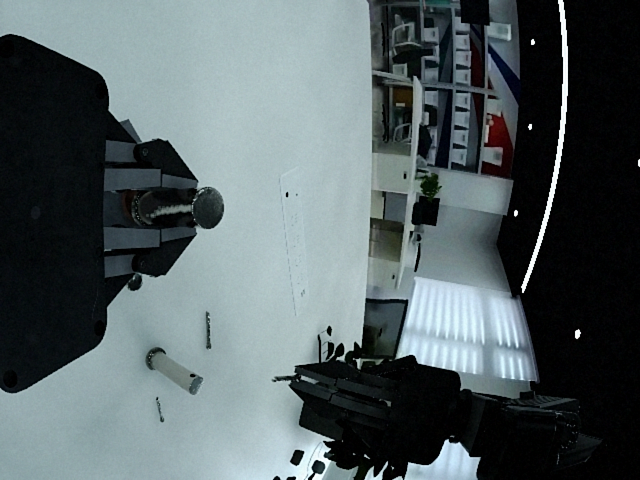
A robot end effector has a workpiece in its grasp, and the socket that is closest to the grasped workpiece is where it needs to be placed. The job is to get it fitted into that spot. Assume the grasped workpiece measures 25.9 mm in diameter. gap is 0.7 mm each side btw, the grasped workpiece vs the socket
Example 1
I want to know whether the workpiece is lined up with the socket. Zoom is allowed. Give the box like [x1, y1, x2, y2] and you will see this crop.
[80, 80, 280, 280]
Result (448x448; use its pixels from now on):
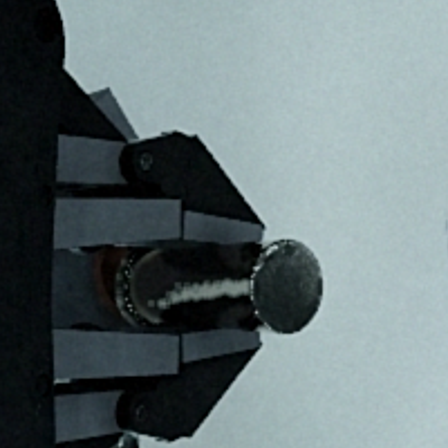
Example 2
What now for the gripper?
Swing the workpiece's tail end 4° toward the bottom of the picture and 7° away from the viewer, pivoting on its leading end. Move the workpiece 0.0048 m toward the top of the picture and 0.0024 m away from the viewer. Then guide it straight in.
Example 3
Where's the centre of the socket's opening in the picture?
(139, 267)
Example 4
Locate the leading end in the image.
(152, 285)
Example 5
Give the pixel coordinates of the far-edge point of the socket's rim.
(174, 272)
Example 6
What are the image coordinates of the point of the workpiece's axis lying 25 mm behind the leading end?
(194, 286)
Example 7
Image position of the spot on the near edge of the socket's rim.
(102, 261)
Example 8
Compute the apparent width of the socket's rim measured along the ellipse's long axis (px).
92
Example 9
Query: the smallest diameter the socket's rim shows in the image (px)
73
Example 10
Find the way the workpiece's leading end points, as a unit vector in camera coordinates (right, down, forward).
[-0.87, -0.09, 0.48]
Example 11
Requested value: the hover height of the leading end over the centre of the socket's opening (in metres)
0.0131
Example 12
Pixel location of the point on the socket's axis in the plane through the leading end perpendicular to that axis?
(162, 269)
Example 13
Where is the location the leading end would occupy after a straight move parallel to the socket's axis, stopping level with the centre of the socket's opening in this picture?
(130, 282)
